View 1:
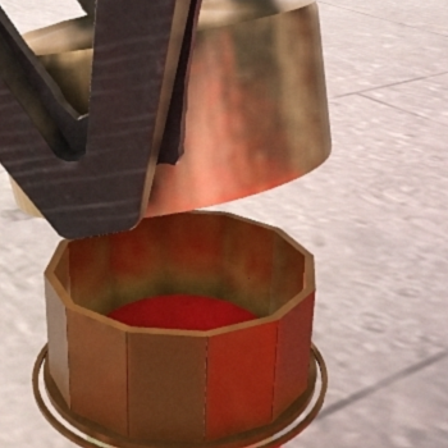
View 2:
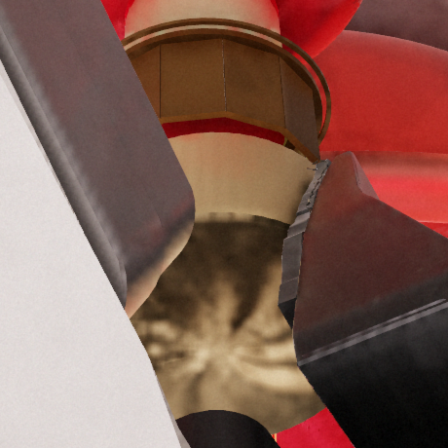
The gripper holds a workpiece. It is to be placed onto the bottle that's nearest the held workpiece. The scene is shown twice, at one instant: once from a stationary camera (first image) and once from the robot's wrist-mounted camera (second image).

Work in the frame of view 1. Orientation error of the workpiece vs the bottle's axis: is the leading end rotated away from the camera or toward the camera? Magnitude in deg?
9° toward
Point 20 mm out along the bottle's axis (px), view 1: (184, 141)
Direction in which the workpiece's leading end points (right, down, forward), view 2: [-0.10, -0.58, 0.81]
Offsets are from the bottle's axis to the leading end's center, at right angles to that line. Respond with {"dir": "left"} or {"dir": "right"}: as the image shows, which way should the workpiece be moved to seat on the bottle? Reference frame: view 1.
{"dir": "right"}
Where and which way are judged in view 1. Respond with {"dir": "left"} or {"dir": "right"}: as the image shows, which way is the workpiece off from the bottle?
{"dir": "left"}
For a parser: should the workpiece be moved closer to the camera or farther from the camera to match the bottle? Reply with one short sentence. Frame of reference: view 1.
It should be moved closer to the camera.
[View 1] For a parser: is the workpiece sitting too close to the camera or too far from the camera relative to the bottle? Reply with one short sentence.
It is too far from the camera.
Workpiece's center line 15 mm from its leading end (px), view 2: (216, 307)
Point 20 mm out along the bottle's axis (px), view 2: (211, 284)
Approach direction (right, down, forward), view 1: [-0.03, 0.90, 0.43]
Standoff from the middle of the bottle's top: 14.3 mm
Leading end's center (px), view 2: (214, 248)
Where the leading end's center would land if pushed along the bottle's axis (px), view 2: (212, 184)
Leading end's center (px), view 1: (175, 172)
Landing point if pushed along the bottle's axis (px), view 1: (174, 256)
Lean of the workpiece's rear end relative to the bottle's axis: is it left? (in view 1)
Yes
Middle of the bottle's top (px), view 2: (209, 193)
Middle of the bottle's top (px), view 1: (183, 263)
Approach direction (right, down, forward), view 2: [-0.09, -0.75, 0.65]
